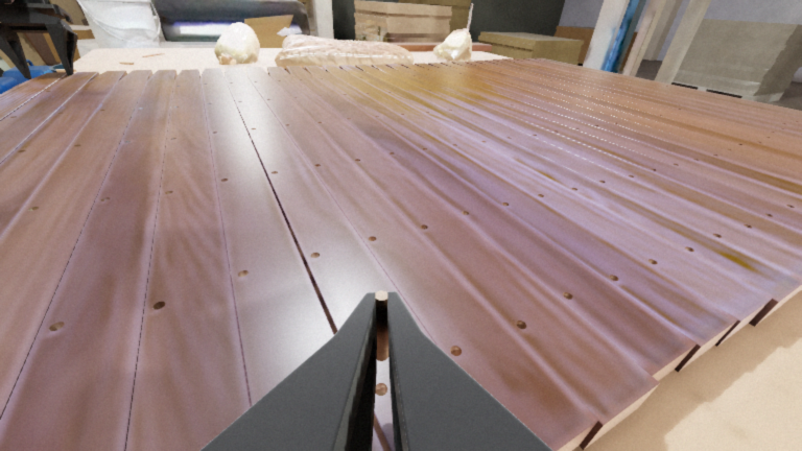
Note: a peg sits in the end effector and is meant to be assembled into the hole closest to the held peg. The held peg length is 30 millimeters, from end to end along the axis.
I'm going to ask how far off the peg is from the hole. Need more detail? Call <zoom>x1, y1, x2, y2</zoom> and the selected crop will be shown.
<zoom>320, 300, 450, 430</zoom>
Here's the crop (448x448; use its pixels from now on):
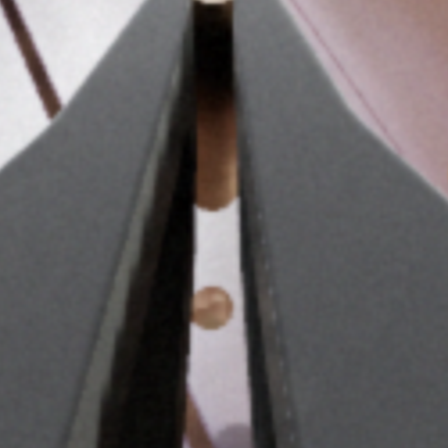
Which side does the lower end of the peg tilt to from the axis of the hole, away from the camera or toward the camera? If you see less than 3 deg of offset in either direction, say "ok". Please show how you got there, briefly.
If it were straight, the peg would be seen about 34° from end-on
It's seen about 38° from end-on
Its upper end leans 38 - 34 = 4° away from the camera, so its lower end points toward the camera
Final answer: Toward
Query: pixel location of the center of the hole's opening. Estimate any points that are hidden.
(210, 307)
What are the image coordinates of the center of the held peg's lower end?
(213, 193)
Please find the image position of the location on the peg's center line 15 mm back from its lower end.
(213, 96)
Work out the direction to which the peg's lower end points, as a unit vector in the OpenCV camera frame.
[-0.03, 0.86, 0.50]
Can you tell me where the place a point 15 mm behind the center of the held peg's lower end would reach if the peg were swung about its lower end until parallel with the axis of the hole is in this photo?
(216, 104)
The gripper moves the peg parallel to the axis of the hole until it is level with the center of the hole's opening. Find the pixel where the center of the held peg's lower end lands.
(209, 303)
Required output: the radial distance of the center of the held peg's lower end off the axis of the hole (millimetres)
0.6
